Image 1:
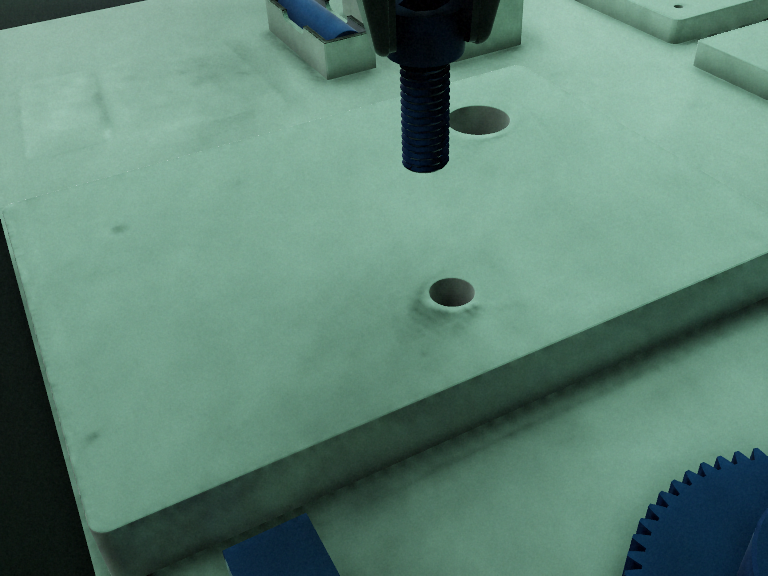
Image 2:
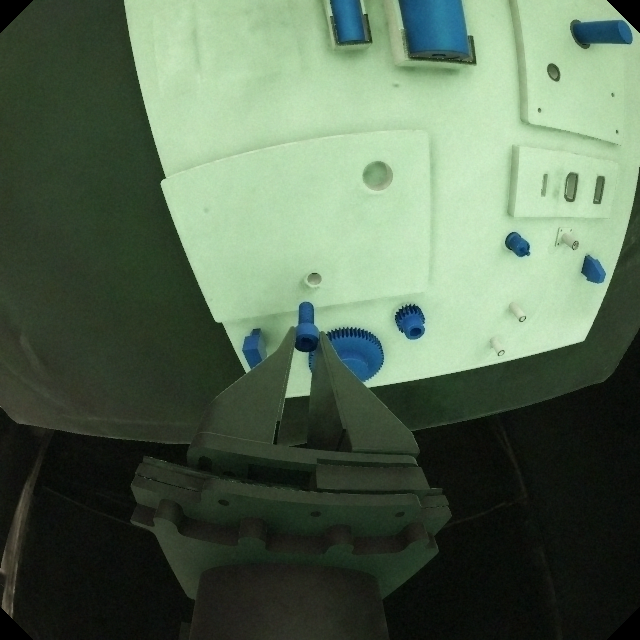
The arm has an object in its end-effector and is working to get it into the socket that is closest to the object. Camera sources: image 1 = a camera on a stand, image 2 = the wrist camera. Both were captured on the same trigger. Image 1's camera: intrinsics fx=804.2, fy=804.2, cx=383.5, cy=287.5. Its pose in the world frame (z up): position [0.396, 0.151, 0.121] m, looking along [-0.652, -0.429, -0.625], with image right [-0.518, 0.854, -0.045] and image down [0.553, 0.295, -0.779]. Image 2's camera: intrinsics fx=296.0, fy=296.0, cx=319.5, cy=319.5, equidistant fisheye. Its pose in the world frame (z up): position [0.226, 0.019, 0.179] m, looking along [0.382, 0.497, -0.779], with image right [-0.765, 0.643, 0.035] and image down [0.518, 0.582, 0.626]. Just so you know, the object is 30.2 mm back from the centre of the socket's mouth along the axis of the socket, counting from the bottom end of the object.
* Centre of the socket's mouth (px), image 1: (452, 291)
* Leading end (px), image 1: (425, 162)
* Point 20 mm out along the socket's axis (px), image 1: (452, 206)
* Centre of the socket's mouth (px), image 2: (314, 279)
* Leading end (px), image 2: (306, 307)
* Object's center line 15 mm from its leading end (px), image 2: (306, 325)
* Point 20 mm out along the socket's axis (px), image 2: (315, 297)
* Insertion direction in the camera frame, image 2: [-0.03, -0.63, 0.78]
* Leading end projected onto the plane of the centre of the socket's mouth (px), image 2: (306, 278)
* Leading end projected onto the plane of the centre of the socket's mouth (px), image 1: (427, 296)
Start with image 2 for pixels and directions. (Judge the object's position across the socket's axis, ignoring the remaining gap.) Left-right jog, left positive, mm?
-5.1 mm
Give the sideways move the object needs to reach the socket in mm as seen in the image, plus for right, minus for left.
+5.1 mm
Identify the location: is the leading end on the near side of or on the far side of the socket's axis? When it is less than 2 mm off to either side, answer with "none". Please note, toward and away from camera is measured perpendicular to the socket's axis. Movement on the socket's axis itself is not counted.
none
